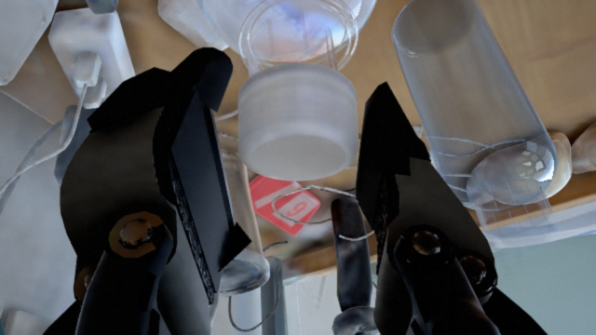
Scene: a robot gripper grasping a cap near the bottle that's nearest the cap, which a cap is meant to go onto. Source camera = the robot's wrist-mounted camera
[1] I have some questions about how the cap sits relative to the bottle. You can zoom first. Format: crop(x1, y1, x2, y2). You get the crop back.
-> crop(180, 10, 380, 210)
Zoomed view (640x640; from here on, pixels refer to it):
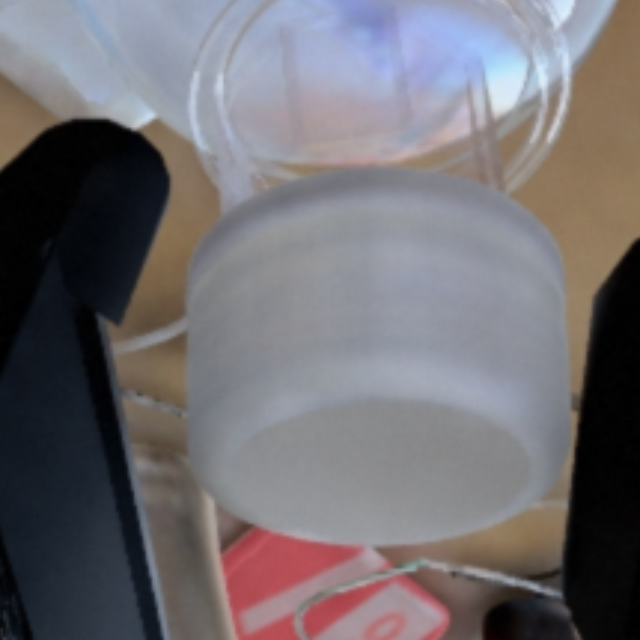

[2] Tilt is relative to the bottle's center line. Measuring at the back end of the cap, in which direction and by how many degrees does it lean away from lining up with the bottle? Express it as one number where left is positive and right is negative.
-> +5°

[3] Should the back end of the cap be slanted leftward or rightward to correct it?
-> It should be slanted rightward.

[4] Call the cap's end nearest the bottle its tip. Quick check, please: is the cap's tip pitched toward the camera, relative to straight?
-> Yes

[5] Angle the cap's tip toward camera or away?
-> away

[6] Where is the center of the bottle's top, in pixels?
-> (368, 230)

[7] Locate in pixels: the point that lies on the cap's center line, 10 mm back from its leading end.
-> (378, 390)

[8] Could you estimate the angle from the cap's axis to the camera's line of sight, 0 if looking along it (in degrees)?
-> 56

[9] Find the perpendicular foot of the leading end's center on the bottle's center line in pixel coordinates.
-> (374, 282)
